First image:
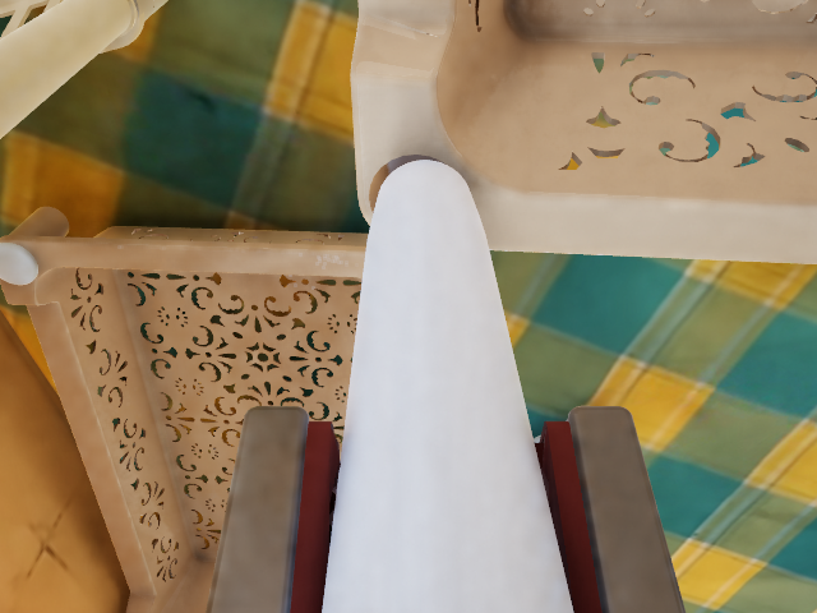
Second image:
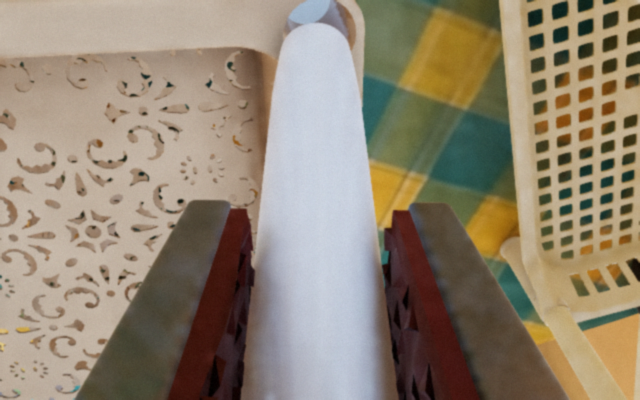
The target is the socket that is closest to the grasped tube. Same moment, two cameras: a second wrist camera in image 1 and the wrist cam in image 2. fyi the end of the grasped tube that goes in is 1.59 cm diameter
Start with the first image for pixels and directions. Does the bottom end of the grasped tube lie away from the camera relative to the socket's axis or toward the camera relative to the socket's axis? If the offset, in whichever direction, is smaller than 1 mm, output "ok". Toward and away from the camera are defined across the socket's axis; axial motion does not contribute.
Toward

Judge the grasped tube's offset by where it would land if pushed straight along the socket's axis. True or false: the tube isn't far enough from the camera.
True

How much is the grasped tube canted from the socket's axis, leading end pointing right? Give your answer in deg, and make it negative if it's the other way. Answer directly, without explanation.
-4.7

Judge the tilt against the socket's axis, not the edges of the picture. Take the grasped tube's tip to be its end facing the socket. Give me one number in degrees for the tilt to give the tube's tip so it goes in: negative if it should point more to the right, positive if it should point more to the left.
-4.7°

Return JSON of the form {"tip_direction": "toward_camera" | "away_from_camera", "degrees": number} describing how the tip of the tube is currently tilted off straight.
{"tip_direction": "away_from_camera", "degrees": 8.9}

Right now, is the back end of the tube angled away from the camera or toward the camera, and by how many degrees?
Toward the camera, 8.9 degrees
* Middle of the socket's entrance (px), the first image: (417, 199)
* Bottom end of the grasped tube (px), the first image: (424, 205)
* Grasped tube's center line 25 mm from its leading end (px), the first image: (428, 272)
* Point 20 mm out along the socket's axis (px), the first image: (404, 264)
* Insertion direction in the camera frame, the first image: [0.10, -0.58, 0.81]
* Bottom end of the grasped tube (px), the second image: (315, 55)
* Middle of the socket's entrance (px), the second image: (319, 35)
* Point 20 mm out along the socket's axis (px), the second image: (332, 68)
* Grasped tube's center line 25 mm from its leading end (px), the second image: (316, 120)
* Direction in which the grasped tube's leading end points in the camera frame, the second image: [-0.01, -0.67, 0.74]
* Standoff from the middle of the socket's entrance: 6 mm
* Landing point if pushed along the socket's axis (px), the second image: (312, 45)
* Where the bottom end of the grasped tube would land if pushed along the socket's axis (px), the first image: (427, 187)

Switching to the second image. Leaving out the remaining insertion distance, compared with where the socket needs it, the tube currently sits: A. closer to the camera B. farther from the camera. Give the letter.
B
